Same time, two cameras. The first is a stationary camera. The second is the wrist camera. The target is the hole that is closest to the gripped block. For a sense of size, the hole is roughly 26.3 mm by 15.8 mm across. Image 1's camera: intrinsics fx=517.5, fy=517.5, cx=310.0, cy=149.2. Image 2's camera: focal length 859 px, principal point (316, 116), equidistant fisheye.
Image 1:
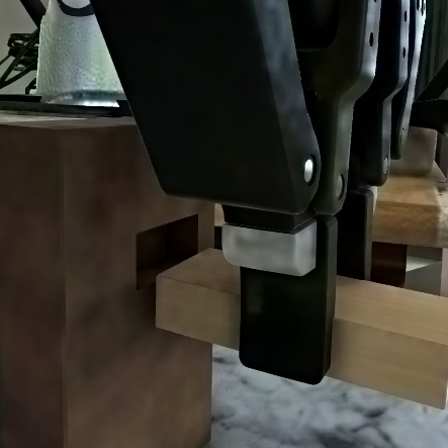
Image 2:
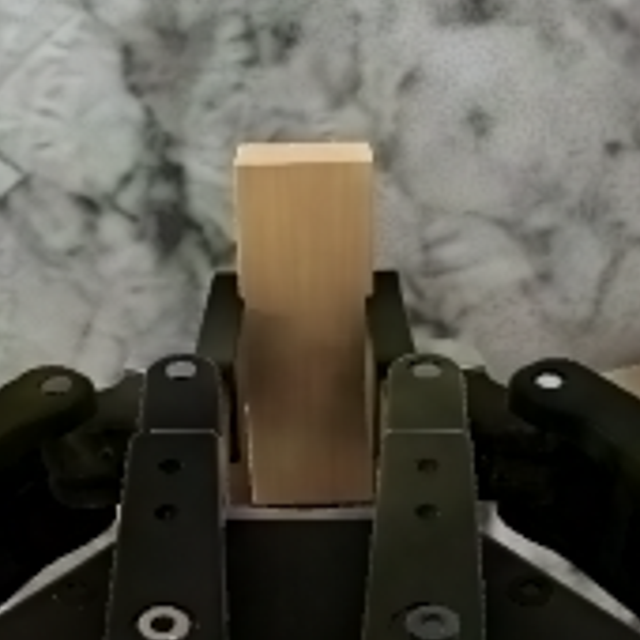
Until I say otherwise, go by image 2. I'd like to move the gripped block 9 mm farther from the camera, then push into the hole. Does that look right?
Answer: Not yet. That move goes the wrong way. Tilt the gripped block's rear end 3 deg right, pivoting on its leading end. Shift the gripped block 9 mm closer to the camera. Then push it straight in.

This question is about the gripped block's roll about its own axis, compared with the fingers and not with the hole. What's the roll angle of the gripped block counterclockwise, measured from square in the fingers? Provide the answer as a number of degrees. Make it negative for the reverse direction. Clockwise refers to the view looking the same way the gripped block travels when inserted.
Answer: 1
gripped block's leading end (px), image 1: (183, 284)
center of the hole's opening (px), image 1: (169, 249)
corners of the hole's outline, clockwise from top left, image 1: (135, 233), (198, 213), (197, 262), (136, 291)
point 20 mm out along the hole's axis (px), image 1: (227, 261)
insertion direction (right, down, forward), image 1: [-0.90, -0.08, 0.42]
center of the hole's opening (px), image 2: (309, 530)
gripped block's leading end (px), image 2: (312, 484)
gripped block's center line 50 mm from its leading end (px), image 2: (306, 277)
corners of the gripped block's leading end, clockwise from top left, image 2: (256, 466), (367, 463), (372, 502), (252, 505)
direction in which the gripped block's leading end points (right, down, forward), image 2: [0.02, 0.98, 0.21]
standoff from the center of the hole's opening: 6 mm
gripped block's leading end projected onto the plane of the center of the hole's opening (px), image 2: (311, 503)
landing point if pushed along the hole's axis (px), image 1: (168, 280)
